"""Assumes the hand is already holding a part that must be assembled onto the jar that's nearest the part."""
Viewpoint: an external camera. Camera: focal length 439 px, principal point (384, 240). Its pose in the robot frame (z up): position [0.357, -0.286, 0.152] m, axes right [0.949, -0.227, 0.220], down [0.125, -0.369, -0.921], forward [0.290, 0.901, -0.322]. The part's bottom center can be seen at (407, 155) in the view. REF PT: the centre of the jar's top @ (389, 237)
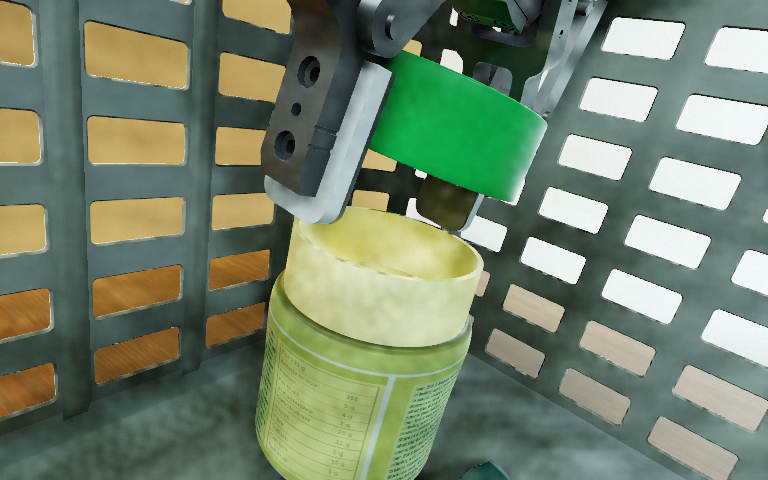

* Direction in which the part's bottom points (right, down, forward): [-0.38, 0.89, 0.25]
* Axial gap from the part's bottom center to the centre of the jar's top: 27 mm
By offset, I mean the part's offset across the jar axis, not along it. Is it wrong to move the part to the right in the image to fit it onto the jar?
No
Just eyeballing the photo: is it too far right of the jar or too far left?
It's too far left.
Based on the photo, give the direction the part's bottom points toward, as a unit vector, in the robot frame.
[-0.17, -0.02, -0.99]
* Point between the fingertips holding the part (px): (383, 217)
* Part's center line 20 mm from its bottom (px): (434, 90)
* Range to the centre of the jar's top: 14.1 cm
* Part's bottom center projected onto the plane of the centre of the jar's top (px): (387, 237)
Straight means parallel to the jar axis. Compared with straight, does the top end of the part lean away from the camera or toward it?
away
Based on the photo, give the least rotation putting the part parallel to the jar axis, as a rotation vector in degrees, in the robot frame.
[1, -10, 0]
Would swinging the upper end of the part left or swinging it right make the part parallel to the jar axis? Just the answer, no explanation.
Left
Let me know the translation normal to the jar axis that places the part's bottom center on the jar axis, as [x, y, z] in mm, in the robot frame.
[0.7, -0.3, 0.0]
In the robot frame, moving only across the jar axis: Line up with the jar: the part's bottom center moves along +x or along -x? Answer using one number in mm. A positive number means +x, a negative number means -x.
1
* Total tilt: 9.9 deg
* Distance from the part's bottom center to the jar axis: 1 mm
